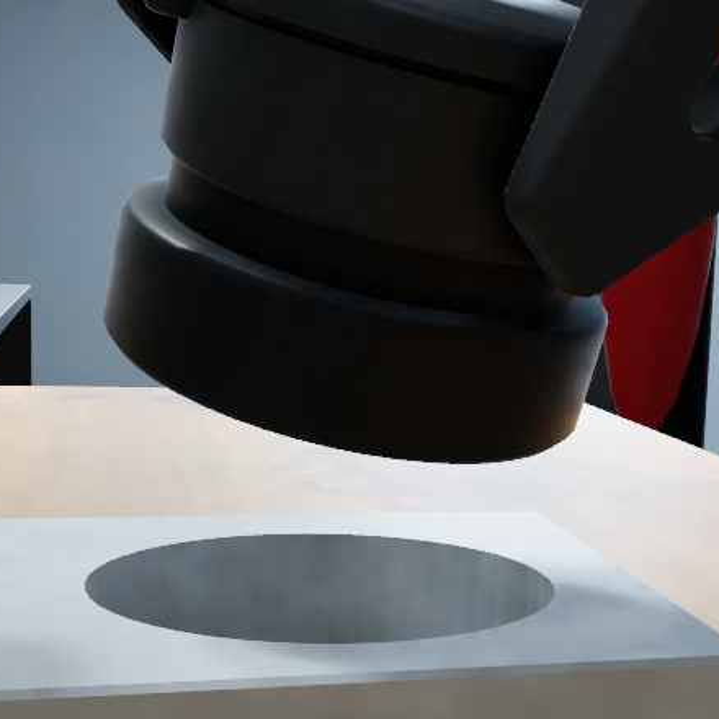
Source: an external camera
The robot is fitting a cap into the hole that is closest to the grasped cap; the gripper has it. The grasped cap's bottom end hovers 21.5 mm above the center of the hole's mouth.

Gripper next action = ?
Tilt the cap's back end 11° to the left and 13° away from the viewer, pivoting on its bottom. Move the cap 1.6 mm to the left and 5.2 mm away from the viewer. Then push it straight in.
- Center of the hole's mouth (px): (324, 580)
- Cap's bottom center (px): (346, 367)
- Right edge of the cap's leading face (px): (574, 415)
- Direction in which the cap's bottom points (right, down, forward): [-0.26, 0.91, 0.34]
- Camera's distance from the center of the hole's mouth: 14.9 cm
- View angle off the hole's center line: 77°
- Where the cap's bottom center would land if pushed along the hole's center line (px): (341, 593)
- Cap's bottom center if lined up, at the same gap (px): (329, 362)
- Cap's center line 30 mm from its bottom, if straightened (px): (353, 35)
